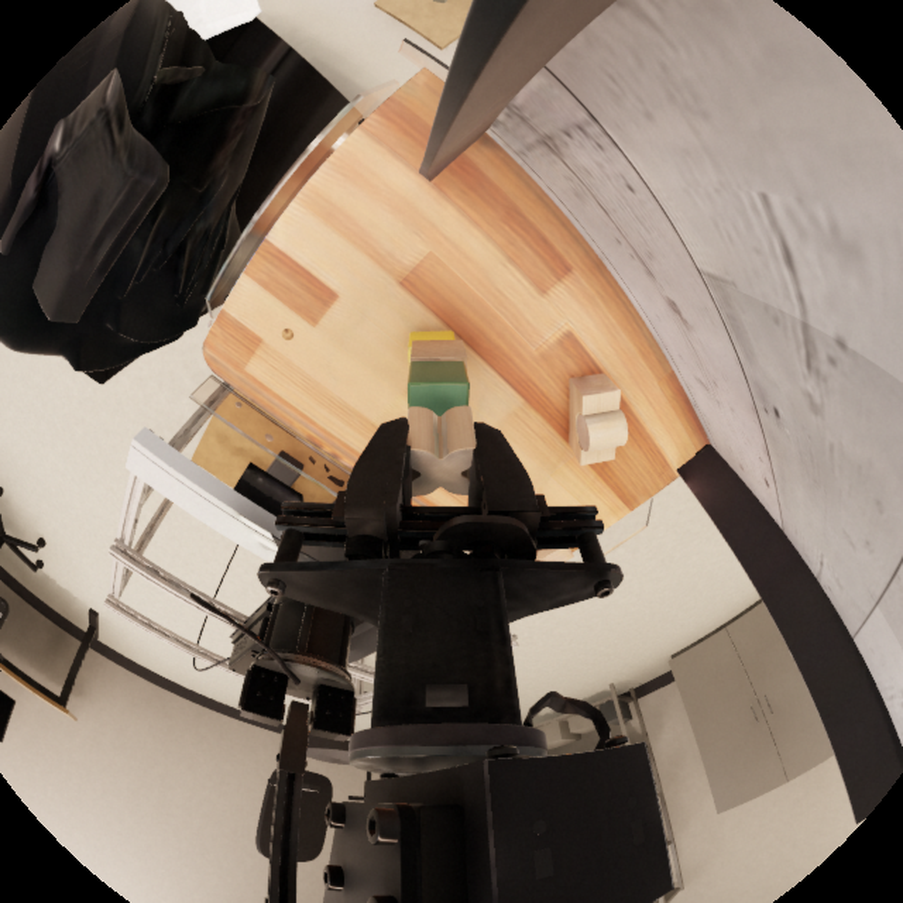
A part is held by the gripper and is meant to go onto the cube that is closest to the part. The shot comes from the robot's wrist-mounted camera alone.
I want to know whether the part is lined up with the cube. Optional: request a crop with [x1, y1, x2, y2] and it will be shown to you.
[320, 320, 530, 530]
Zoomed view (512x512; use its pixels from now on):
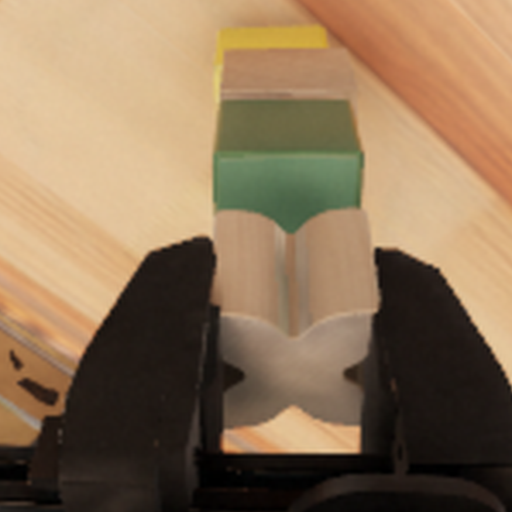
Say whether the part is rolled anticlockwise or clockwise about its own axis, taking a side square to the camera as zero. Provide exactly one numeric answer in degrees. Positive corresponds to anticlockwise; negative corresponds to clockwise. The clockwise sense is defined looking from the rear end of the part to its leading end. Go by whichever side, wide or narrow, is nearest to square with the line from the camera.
-1
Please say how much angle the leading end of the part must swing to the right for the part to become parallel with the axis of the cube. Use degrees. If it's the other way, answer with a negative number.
-1
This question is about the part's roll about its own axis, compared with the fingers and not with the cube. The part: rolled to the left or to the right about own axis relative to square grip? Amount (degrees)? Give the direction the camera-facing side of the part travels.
left, 2°
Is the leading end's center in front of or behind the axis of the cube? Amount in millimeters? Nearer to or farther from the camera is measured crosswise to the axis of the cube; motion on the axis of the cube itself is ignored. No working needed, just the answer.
in front, 7.2 mm
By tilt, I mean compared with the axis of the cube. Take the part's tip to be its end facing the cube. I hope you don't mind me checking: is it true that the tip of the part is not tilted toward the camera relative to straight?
No
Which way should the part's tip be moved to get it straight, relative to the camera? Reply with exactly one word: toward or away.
away
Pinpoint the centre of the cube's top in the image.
(287, 220)
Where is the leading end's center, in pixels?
(289, 266)
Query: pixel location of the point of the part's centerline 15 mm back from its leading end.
(291, 330)
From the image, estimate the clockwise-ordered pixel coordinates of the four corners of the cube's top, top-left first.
(211, 153), (365, 152), (358, 283), (216, 284)
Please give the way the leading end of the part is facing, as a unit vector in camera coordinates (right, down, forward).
[-0.04, -0.68, 0.73]
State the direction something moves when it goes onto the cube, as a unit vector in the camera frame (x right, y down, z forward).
[-0.06, -0.58, 0.82]
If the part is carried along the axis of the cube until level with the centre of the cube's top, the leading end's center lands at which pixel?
(285, 187)
